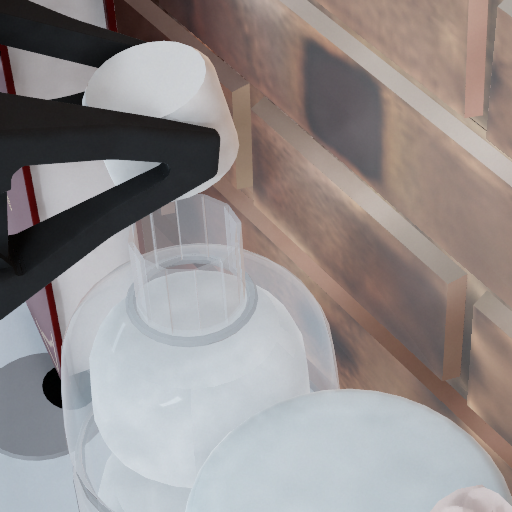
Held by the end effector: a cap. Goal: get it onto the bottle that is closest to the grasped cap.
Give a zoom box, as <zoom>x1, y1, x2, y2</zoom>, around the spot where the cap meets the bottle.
<zoom>30, 40, 320, 330</zoom>
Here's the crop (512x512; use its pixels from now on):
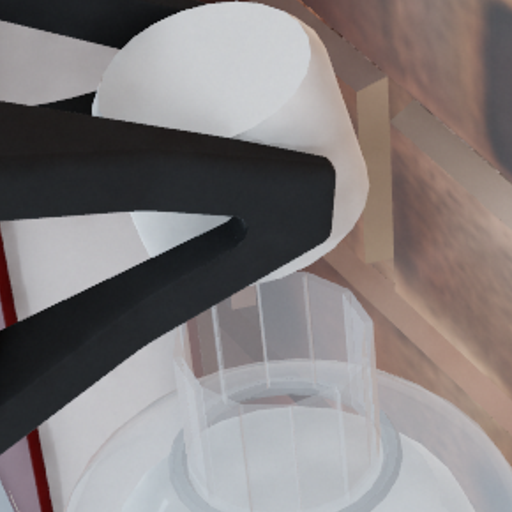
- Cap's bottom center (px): [254, 204]
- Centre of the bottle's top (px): [272, 339]
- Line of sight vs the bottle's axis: 45°
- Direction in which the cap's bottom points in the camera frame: [0.25, 0.64, 0.73]
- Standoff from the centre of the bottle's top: 14.7 mm
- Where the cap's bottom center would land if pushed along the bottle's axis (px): [261, 271]
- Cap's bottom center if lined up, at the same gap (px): [265, 272]

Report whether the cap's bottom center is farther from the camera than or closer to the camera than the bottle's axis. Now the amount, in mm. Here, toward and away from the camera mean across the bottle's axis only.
Farther, 16.0 mm

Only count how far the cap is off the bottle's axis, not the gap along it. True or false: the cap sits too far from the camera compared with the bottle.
True

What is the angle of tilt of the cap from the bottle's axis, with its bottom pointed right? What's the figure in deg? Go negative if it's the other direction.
12
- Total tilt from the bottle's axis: 12°
